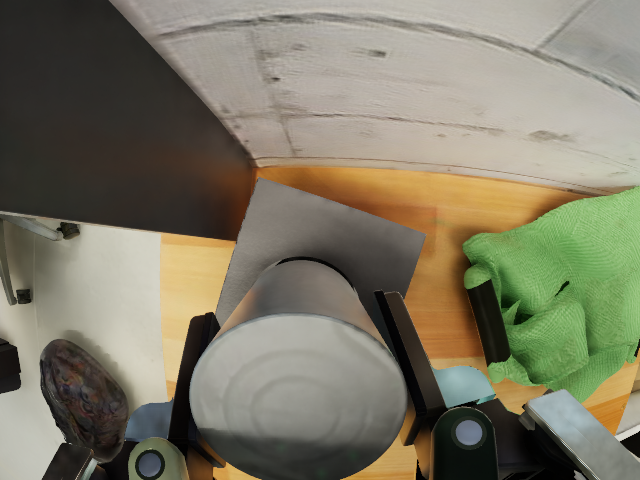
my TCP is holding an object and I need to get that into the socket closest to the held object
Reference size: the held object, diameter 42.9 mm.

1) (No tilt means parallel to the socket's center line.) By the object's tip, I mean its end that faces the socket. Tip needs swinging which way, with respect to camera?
Away from the camera.

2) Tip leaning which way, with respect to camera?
Toward the camera.

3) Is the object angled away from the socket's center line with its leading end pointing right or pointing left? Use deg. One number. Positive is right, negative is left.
-5

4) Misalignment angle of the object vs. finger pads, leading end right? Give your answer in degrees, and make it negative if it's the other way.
0
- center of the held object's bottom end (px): x=301, y=316
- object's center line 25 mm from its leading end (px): x=300, y=343
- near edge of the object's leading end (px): x=321, y=263
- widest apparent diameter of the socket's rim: 116 px
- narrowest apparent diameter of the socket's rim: 111 px
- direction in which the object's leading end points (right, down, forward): [-0.04, -0.08, 1.00]
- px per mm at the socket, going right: 2.6
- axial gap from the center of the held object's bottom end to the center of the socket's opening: 3.5 mm
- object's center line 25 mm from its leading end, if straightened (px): x=294, y=338
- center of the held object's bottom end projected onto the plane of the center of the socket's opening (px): x=302, y=314
